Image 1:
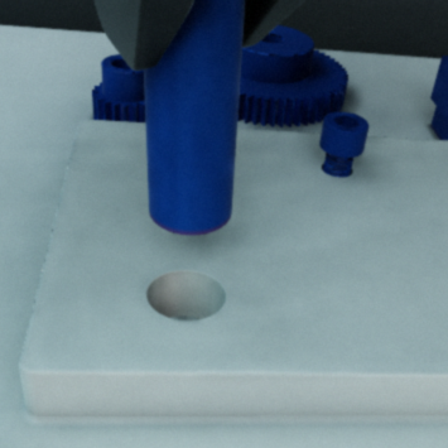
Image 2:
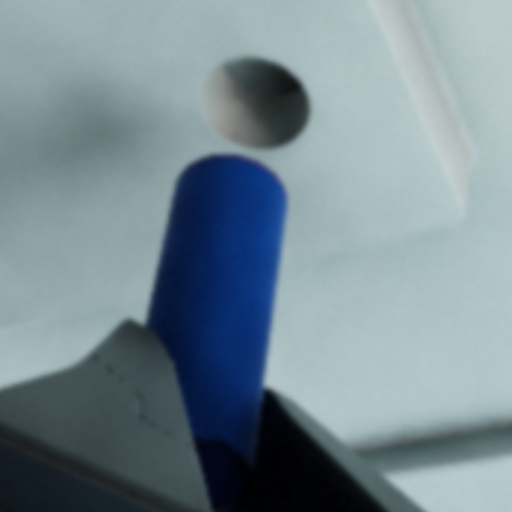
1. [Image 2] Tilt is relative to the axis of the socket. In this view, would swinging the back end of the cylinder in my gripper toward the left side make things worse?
No
